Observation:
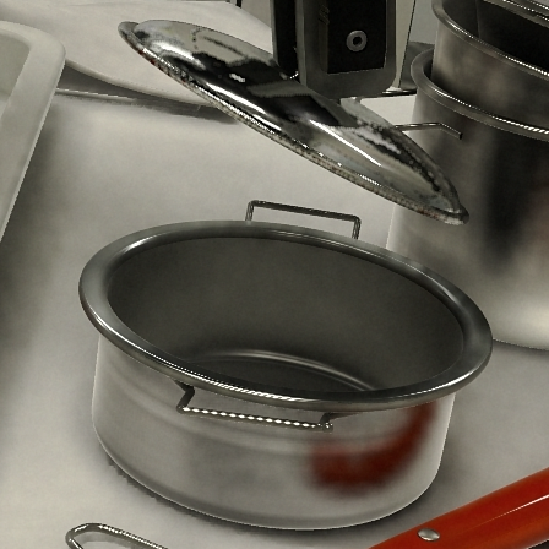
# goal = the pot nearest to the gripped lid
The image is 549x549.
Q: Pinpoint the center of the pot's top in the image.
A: [287, 299]

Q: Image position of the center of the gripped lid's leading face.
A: [292, 126]

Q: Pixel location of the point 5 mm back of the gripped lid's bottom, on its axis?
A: [302, 108]

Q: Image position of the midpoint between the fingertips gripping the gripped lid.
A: [335, 78]

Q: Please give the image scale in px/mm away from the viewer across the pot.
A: 1.7

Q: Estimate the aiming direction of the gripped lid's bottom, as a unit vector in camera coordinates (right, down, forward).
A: [-0.48, 0.85, 0.21]

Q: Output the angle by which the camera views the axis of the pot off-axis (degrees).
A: 66°

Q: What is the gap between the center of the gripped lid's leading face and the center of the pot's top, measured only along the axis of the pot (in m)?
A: 0.0385 m

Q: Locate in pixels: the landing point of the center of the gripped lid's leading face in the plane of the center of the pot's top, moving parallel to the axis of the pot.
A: [268, 273]

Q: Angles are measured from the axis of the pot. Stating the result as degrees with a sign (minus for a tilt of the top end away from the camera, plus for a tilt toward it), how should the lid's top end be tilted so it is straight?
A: +12°

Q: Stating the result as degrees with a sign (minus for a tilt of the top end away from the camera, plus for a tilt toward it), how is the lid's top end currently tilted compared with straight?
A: -12°

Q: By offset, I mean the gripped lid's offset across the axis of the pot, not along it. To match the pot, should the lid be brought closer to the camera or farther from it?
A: Closer

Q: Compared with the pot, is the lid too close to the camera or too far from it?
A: Too far

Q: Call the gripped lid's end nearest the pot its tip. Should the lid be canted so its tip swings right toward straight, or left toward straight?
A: Right

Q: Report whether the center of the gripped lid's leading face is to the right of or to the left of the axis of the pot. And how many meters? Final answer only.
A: Left, 0.0055 m

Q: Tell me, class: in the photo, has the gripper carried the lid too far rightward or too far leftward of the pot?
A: It has carried it too far leftward.
